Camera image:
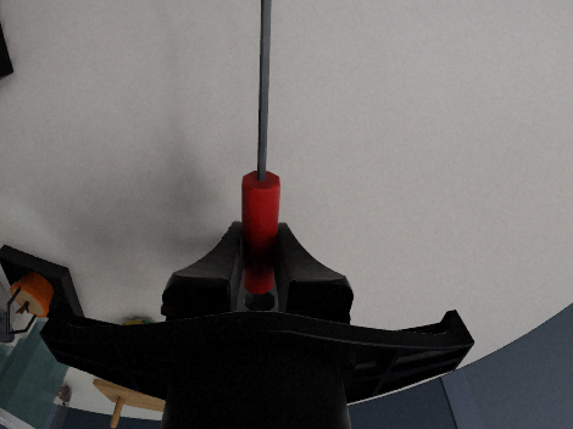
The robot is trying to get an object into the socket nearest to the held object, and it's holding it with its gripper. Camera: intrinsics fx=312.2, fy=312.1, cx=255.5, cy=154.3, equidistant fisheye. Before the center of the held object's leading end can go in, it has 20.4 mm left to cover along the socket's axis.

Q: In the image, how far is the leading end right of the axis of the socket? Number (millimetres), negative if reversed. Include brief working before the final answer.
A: Leading end at (257, 283), socket at (259, 301)
Gap along the axis ≈ 20.4 mm
Pushed straight in, it lands at (256, 303)
Its miss has a component of 2.9 px left
Scale that way ≈ 1.54 px/mm
Offset = 2.9 / 1.54 = 1.9 mm
Answer: -1.9
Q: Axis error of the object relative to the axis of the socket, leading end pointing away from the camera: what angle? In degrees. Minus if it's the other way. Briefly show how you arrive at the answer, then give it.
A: If it were straight, the object would be seen about 42° from end-on
It's seen about 40° from end-on
Its tail end leans 42 - 40 = 2° toward the camera, so its leading end points away from the camera
Answer: +2
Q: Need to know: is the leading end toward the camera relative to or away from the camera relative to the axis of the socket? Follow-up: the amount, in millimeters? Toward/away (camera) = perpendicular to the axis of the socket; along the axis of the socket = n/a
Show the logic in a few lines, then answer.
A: Leading end at (257, 283), socket at (259, 301)
Gap along the axis ≈ 20.4 mm
Pushed straight in, it lands at (256, 303)
Its miss has a component of 3.1 px toward the camera
Scale that way ≈ 1.16 px/mm
Offset = 3.1 / 1.16 = 2.7 mm
Answer: Toward, 2.7 mm
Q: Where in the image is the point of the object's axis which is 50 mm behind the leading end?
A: (260, 219)
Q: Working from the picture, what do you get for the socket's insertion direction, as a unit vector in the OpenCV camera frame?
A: [-0.04, 0.91, 0.41]
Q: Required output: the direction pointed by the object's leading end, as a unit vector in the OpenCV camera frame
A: [-0.02, 0.90, 0.44]
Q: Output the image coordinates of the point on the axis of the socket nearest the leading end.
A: (261, 280)
